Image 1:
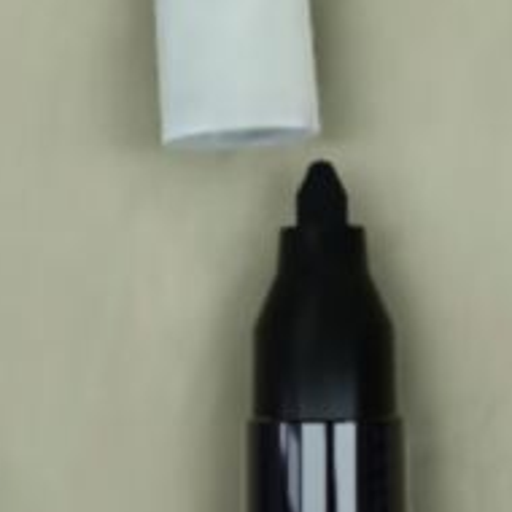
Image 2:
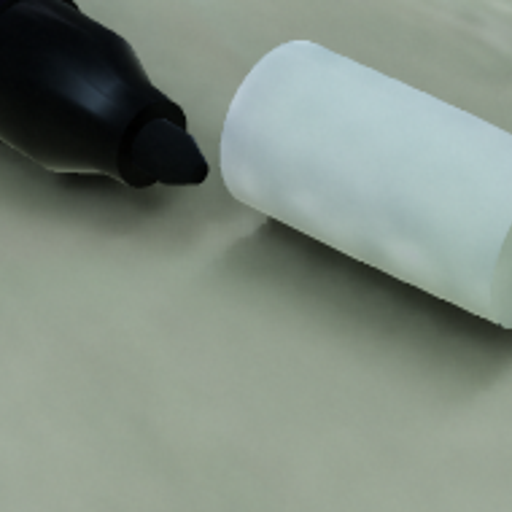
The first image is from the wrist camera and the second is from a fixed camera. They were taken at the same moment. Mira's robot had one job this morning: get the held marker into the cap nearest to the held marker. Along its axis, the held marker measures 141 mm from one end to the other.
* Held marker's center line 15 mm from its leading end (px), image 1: (323, 323)
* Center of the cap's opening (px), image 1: (241, 138)
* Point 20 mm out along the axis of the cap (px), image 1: (256, 360)
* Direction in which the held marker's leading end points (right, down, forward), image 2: [0.70, 0.50, -0.50]
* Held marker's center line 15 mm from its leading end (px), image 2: (87, 104)

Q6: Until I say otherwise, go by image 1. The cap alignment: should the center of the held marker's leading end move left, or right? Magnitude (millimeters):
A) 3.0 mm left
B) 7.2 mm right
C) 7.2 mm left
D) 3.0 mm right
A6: C

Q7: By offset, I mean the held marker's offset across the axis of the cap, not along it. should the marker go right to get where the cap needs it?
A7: no

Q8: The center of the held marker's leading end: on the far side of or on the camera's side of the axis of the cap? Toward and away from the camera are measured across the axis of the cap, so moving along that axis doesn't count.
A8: Far side

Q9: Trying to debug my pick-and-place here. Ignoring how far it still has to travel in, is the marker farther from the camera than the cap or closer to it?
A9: Farther
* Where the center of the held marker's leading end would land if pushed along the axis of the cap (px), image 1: (319, 135)
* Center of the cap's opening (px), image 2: (279, 123)
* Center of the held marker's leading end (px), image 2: (203, 175)
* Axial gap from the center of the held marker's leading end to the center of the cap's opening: 2.2 mm
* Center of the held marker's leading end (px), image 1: (320, 159)
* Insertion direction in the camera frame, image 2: [0.75, 0.45, -0.49]

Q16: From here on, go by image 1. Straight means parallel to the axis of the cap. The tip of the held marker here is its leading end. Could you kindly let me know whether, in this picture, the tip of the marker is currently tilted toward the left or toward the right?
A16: The tip is tilted toward the right.
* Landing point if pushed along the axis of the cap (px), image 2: (223, 185)
